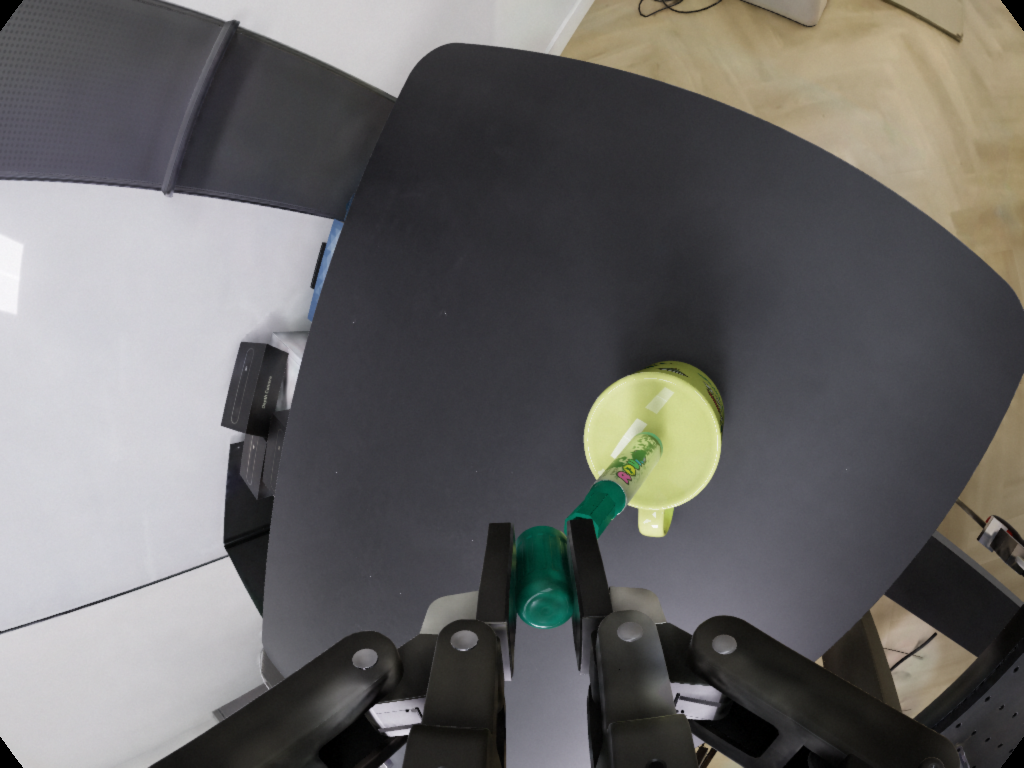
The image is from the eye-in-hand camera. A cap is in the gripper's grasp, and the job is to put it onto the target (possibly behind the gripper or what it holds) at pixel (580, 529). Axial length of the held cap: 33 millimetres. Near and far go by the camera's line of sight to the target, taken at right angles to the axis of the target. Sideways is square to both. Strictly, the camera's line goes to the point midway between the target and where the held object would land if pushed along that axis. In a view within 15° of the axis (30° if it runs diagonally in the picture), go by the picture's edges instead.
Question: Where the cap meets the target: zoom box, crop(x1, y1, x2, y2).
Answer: crop(380, 400, 660, 680)
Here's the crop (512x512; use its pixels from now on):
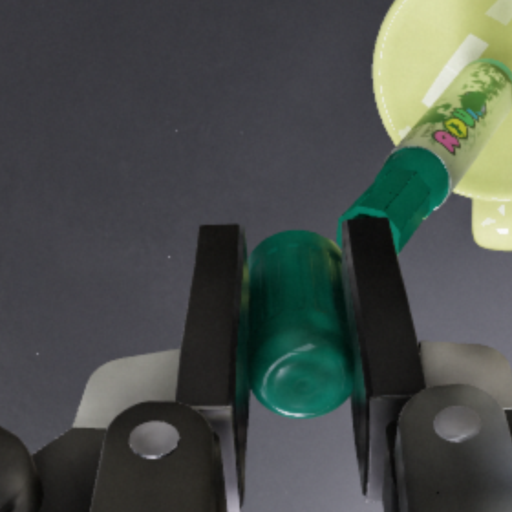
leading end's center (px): (296, 274)
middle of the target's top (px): (367, 237)
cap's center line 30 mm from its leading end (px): (304, 371)
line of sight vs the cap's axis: 27°
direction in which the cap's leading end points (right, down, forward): [0.03, -0.08, 1.00]
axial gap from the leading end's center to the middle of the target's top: 18.5 mm
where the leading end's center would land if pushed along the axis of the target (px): (337, 231)
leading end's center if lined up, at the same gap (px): (329, 281)
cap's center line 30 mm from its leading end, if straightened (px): (204, 364)

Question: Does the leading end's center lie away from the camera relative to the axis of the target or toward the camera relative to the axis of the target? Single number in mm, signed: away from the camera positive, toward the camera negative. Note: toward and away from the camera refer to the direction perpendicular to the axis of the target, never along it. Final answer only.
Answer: 3.4

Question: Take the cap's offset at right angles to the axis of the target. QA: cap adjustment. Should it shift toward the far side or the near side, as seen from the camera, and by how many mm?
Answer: Near side, 3.4 mm

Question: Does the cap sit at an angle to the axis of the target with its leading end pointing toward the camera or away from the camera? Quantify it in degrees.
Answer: away, 18°

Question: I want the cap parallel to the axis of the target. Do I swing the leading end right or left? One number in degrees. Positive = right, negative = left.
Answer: 20

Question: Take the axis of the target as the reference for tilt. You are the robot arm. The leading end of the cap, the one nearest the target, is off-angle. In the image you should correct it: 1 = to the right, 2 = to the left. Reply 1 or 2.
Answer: 1
